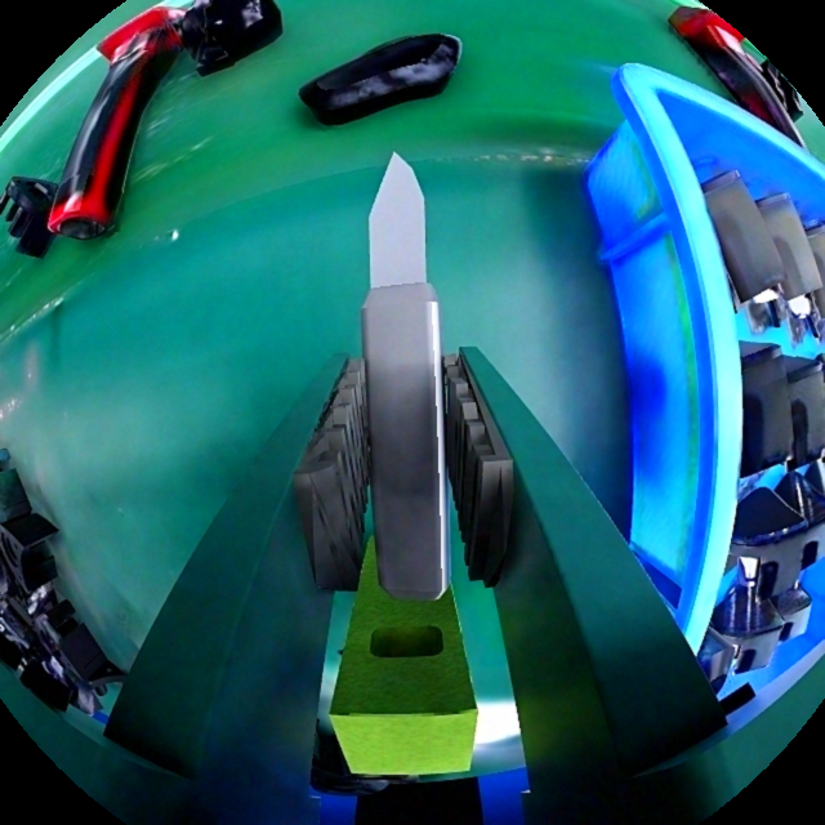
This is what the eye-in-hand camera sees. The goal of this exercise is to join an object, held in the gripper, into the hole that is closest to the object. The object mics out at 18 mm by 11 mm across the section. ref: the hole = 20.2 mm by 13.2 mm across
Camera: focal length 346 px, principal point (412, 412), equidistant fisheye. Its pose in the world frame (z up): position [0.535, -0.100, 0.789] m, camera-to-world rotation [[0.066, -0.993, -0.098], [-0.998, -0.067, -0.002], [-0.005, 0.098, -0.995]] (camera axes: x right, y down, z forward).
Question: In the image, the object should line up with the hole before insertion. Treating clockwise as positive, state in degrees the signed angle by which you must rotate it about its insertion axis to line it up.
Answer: -11°
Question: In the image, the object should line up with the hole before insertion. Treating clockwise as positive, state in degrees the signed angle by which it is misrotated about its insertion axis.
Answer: +11°
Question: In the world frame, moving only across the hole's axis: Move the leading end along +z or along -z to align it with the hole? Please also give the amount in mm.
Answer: 2 mm +z
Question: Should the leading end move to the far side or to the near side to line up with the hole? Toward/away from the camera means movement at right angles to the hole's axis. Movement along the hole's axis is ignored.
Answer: near side
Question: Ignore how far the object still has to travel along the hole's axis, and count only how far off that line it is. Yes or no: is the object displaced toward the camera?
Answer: No
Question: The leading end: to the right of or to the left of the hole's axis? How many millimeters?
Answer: 3 mm right
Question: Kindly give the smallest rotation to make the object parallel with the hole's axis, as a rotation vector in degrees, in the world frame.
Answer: [0, -1, 0]
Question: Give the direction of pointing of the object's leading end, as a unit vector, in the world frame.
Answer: [-0.99, -0.11, 0.02]
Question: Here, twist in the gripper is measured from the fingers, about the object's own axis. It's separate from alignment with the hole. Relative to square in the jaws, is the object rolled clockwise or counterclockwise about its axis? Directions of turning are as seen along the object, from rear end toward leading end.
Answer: clockwise
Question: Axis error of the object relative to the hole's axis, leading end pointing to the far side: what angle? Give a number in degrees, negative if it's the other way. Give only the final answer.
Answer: -1
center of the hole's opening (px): (406, 641)
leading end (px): (415, 591)
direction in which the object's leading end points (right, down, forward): [0.05, 1.00, 0.08]
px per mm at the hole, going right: 3.6
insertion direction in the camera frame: [0.04, 0.99, 0.10]
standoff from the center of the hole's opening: 17 mm
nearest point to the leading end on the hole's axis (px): (403, 596)
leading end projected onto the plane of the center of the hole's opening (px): (418, 635)
